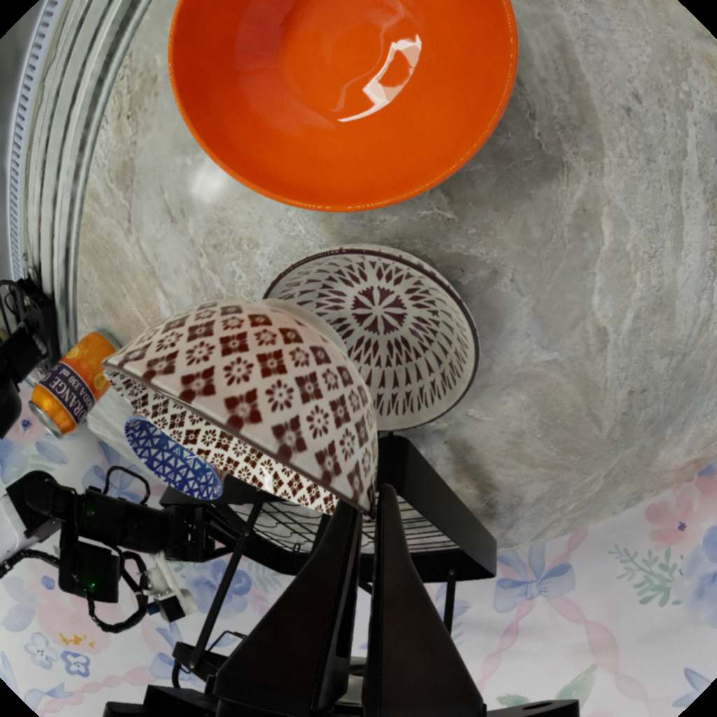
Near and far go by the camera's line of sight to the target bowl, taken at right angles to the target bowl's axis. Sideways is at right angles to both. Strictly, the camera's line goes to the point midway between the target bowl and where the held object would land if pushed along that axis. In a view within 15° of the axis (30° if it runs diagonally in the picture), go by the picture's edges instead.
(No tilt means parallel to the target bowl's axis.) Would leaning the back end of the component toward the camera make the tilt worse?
No

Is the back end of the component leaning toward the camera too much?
No

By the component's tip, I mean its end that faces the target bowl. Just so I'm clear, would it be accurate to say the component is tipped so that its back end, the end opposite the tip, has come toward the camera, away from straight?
No

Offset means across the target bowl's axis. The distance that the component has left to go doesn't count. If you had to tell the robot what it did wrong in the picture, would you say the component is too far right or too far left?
I'd say it's too far left.

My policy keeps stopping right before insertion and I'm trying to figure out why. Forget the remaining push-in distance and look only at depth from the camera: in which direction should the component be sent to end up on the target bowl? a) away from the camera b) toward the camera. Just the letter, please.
a

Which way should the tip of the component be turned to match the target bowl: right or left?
Left

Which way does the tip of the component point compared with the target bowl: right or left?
Right
